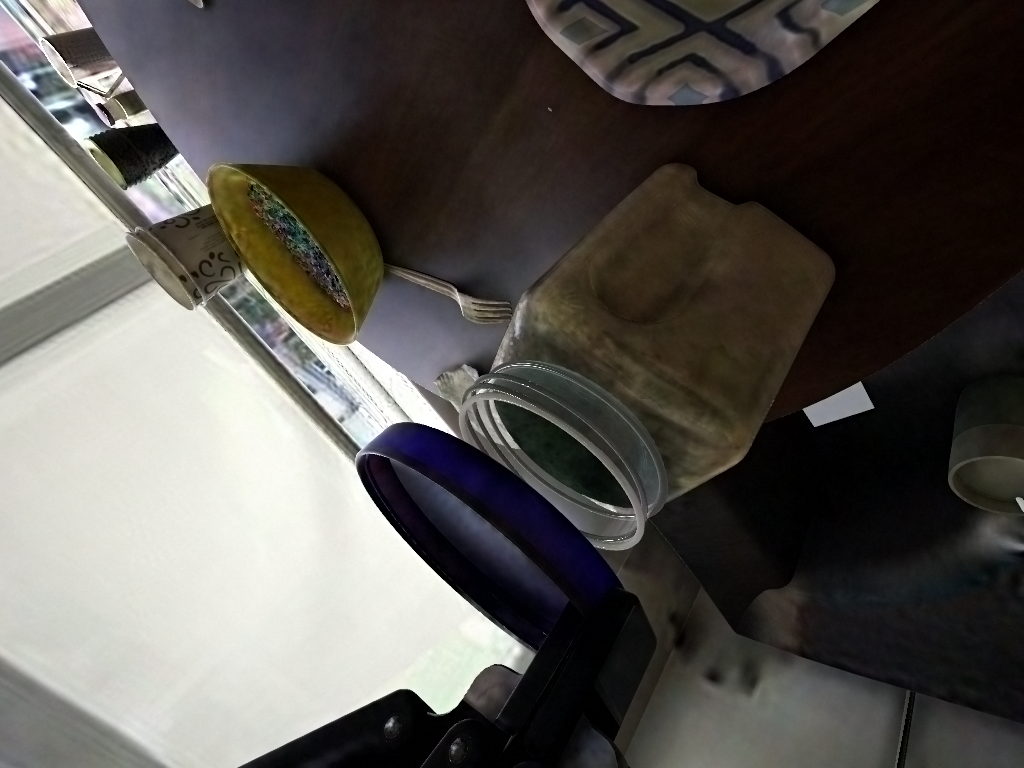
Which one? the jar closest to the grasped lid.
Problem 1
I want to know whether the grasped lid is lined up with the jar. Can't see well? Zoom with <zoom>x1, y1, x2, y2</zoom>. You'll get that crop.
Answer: <zoom>230, 160, 820, 750</zoom>
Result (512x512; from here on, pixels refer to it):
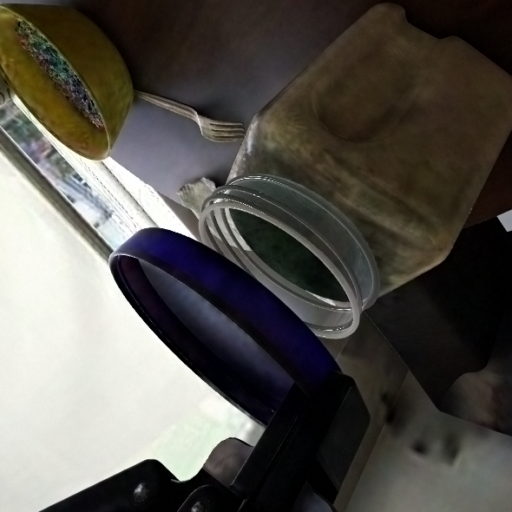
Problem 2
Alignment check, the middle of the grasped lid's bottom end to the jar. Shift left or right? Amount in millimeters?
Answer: 0.3 mm left
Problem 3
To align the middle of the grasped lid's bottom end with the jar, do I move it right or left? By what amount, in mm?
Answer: 0.3 mm left
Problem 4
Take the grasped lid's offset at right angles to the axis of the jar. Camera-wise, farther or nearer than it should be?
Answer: Nearer
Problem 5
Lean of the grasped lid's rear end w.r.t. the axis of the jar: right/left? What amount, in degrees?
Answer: 1.0 degrees left
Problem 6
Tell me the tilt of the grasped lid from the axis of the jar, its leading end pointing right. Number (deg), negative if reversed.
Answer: 1.0
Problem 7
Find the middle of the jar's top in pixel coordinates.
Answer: x=270, y=276
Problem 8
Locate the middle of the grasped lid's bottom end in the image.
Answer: x=233, y=326
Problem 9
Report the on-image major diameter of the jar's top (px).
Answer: 193
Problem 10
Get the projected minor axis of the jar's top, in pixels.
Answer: 78
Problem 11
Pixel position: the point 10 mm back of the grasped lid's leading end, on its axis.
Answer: x=216, y=348
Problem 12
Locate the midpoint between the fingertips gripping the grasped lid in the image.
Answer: x=340, y=386
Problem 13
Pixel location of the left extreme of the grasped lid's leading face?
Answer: x=133, y=241
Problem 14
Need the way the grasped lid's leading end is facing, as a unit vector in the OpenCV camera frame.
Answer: [0.60, -0.63, 0.50]
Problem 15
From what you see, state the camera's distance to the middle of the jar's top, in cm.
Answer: 19.1 cm
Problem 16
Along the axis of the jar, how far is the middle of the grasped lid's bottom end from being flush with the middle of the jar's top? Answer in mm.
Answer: 33.2 mm
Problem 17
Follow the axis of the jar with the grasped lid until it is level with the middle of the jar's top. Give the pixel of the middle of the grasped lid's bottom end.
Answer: x=282, y=261
